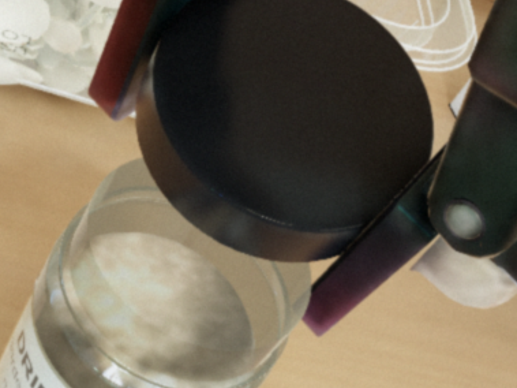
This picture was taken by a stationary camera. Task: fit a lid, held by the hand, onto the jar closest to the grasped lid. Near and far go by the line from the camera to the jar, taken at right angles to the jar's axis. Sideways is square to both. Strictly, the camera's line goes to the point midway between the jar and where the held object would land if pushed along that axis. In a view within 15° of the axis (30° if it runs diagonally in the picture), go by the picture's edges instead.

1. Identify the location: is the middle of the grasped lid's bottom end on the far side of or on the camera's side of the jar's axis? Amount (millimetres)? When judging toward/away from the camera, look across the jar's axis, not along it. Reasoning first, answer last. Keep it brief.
Leading end at [272, 134], jar at [203, 246]
Gap along the axis ≈ 8.8 mm
Pushed straight on, it lands at [247, 172]
Its miss has a component of 87.0 px away from the camera
Scale that way ≈ 4.43 px/mm
Offset = 87.0 / 4.43 = 19.6 mm
Final answer: 19.6 mm to the far side
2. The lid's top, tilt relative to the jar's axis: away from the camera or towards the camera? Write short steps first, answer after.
If it were straight, the lid would be seen about 52° from end-on
It's seen about 38° from end-on
Its top leans 52 - 38 = 14° towards the camera, so its leading end points away from the camera
Final answer: Towards
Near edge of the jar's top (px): [151, 325]
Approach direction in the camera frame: [-0.34, 0.56, 0.75]
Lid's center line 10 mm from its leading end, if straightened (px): [302, 87]
